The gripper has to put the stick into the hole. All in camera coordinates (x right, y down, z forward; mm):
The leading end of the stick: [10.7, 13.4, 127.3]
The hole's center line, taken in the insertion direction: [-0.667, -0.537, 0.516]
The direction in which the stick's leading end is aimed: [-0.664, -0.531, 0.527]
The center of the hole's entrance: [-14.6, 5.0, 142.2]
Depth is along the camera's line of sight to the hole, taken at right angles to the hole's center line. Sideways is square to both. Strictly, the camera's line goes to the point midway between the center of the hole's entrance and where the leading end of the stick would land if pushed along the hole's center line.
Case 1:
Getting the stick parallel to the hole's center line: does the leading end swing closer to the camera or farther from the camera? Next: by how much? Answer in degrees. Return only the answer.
Closer, 1°

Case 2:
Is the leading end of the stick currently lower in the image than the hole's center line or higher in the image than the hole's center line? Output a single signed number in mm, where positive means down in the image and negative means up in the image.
-9.3

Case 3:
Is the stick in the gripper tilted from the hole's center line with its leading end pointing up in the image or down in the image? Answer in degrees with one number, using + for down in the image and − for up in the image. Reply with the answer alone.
0
